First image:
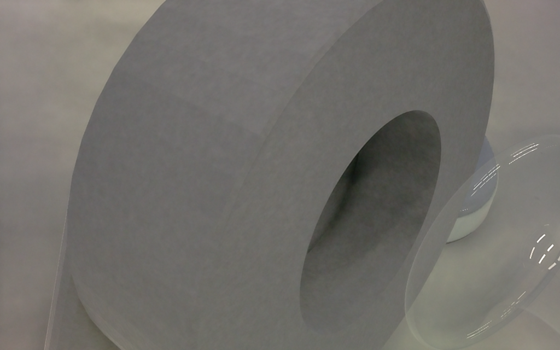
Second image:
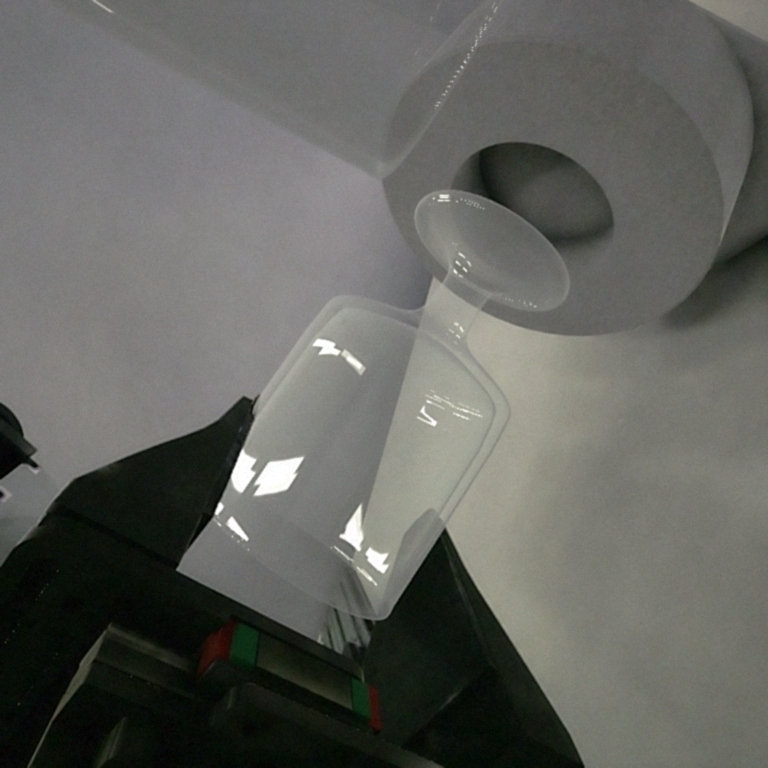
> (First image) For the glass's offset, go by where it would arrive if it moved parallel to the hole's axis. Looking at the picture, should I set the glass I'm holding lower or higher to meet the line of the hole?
lower
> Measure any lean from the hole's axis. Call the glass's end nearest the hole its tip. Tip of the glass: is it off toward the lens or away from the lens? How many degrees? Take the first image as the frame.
Away from the lens, 14°
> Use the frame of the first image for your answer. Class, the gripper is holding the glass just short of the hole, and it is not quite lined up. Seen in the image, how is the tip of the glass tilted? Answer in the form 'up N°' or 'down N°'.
up 9°
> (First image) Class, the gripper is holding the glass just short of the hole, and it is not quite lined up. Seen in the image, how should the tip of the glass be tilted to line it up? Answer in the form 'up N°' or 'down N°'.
down 9°
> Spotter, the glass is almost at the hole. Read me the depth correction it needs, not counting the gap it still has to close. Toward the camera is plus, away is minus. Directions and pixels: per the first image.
+2.7 mm
